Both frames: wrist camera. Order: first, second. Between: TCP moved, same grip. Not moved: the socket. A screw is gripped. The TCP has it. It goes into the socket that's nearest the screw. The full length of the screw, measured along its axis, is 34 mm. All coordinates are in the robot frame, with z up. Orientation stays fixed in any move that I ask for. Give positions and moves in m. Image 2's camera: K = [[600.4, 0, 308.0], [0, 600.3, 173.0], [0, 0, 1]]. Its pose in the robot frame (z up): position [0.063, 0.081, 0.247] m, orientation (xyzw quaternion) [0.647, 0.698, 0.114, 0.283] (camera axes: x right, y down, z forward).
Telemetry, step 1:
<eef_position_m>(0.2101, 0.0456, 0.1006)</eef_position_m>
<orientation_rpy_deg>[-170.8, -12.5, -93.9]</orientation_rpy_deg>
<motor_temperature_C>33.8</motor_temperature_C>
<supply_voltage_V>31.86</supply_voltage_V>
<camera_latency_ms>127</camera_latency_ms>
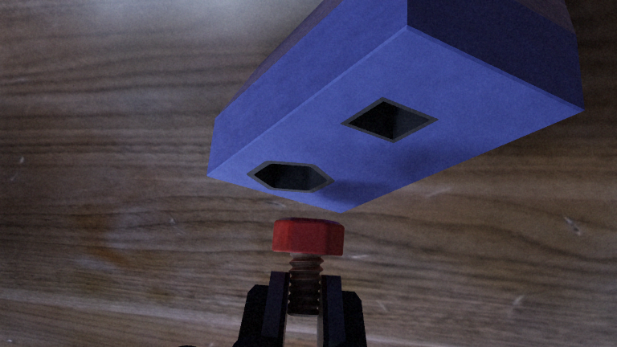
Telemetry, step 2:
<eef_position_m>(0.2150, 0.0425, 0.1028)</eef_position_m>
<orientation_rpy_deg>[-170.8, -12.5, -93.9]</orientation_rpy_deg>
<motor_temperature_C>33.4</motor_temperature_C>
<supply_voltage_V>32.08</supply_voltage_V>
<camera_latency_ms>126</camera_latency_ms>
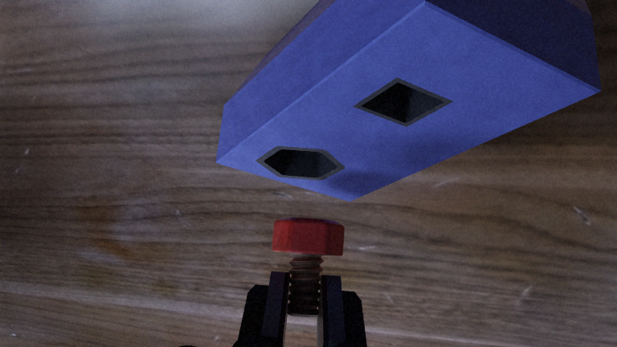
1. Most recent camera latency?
126 ms
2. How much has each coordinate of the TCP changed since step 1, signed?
(0.0049, -0.0031, 0.0022)
